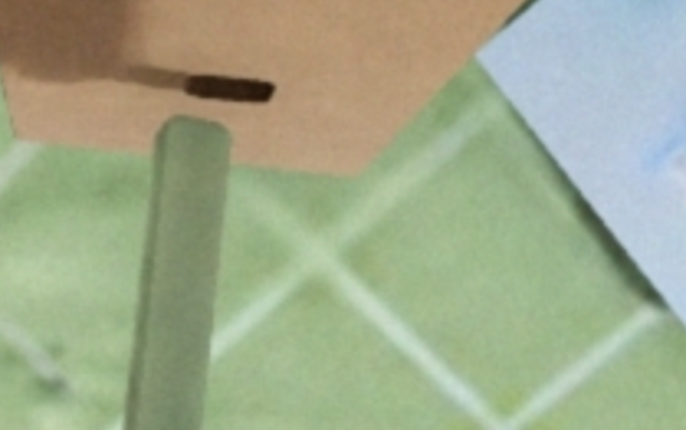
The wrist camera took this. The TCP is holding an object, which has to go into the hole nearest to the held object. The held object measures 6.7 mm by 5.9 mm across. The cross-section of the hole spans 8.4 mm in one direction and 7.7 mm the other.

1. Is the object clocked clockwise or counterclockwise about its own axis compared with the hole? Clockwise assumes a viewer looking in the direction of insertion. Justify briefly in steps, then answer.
Across its leading end, its midline runs from (158,121) to (227,135)
Matched to the hole, that would run from (157,124) to (229,132)
So it's rolled about 12° clockwise
Answer: Clockwise
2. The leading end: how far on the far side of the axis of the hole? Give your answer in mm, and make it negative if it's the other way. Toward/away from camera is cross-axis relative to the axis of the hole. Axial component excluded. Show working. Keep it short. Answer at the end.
Leading end at (193,128), hole at (228,89)
Gap along the axis ≈ 4.4 mm
Pushed straight in, it lands at (198,81)
Its miss has a component of 5.2 px to the near side
Scale that way ≈ 3.15 px/mm
Offset = 5.2 / 3.15 = 1.7 mm
Answer: -1.7
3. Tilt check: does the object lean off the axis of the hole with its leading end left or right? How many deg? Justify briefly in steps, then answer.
Leading end at (193,128)
20 mm back along its center line: (171,334)
If it were straight, that would be at (170,342)
The difference has a component of 1.1 px right
At about 11.03 px/mm, that's 1.1 / 11.03 = 0.1 mm
Its back end leans asin(0.1 / 20) = 0° that way
Answer: 0°
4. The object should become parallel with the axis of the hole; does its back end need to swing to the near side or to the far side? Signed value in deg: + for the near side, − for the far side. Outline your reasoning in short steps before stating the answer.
If it were straight, the object would be seen about 75° from end-on
It's seen about 65° from end-on
Its back end leans 75 - 65 = 10° to the near side, so its leading end points to the far side
Answer: -10
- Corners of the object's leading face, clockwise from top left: (167,107), (238,122), (217,147), (150,133)
